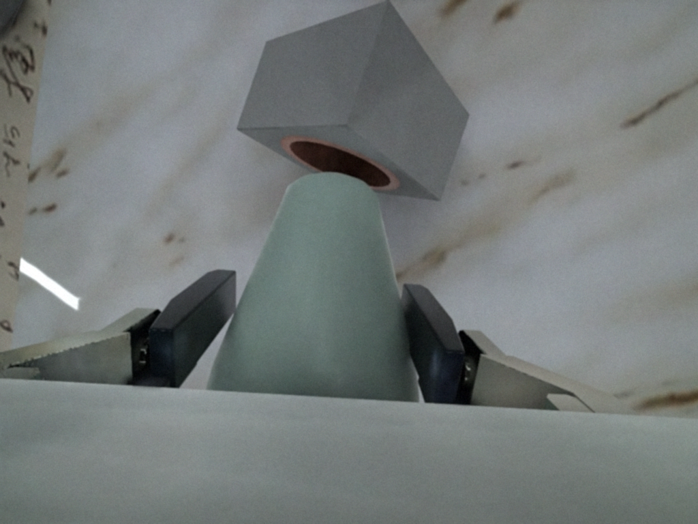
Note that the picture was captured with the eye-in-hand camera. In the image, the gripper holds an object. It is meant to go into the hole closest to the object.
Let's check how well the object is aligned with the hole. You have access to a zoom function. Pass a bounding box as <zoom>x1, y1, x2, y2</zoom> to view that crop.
<zoom>150, 0, 570, 420</zoom>
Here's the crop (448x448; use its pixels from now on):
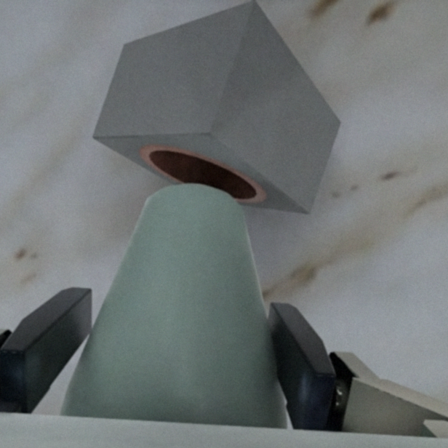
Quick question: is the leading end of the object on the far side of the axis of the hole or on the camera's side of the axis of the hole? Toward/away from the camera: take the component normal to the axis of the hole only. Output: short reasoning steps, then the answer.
Leading end at (197, 188), hole at (203, 177)
Gap along the axis ≈ 8.2 mm
Pushed straight in, it lands at (204, 166)
Its miss has a component of 10.1 px towards the camera
Scale that way ≈ 0.72 px/mm
Offset = 10.1 / 0.72 = 14.0 mm
So: Camera's side
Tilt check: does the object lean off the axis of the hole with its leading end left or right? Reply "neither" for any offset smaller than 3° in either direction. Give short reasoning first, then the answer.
Leading end at (197, 188)
50 mm back along its center line: (183, 330)
If it were straight, that would be at (151, 322)
The difference has a component of 32.4 px right
At about 2.9 px/mm, that's 32.4 / 2.9 = 11.2 mm
Its back end leans asin(11.2 / 50) = 13° that way, so its leading end points left
So: Left
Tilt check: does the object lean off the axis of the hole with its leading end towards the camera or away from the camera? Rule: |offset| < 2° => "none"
Away
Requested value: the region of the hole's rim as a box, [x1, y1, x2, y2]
[148, 150, 256, 199]
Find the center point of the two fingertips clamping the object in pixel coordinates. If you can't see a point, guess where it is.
(185, 318)
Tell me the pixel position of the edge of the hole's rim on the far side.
(198, 189)
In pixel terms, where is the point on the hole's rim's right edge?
(255, 196)
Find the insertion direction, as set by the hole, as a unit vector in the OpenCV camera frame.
[0.32, -0.95, 0.01]
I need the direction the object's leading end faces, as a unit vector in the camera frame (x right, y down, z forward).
[0.09, -0.99, 0.12]
